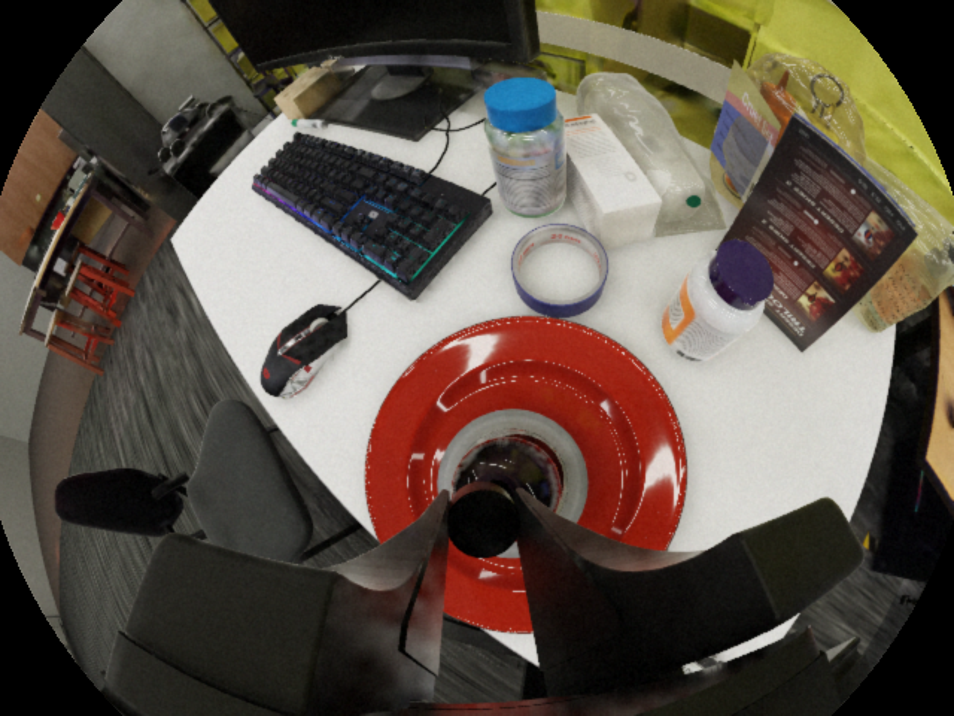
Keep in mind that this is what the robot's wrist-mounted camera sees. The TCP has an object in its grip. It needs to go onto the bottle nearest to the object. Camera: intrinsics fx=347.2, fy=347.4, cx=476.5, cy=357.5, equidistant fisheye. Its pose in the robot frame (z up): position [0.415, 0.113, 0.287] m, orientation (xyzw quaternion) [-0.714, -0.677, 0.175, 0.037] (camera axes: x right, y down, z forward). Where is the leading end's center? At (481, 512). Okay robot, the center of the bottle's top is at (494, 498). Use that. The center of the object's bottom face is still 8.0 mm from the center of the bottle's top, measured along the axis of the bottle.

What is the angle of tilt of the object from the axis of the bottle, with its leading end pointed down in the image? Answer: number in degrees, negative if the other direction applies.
-4.7

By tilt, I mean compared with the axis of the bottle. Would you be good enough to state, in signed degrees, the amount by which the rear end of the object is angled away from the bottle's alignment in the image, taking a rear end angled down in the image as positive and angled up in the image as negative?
+4.7°

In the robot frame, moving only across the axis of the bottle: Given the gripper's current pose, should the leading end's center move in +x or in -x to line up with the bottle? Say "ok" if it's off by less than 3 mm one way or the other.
-x
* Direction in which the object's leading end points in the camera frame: [-0.04, 0.22, 0.98]

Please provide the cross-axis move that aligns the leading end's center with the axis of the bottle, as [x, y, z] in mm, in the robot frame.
[-5.1, 4.2, 0.0]

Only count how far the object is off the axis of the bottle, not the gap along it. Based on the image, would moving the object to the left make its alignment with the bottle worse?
Yes

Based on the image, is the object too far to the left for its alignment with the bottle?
Yes
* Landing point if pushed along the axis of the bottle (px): (484, 509)

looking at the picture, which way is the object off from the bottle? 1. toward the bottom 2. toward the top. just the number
1
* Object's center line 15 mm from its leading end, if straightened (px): (473, 518)

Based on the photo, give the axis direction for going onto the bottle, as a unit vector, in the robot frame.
[0.00, 0.00, -1.00]
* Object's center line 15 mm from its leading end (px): (483, 521)

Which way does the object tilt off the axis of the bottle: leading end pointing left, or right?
Left

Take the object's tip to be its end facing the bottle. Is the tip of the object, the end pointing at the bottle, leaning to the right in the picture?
No
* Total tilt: 14.8°
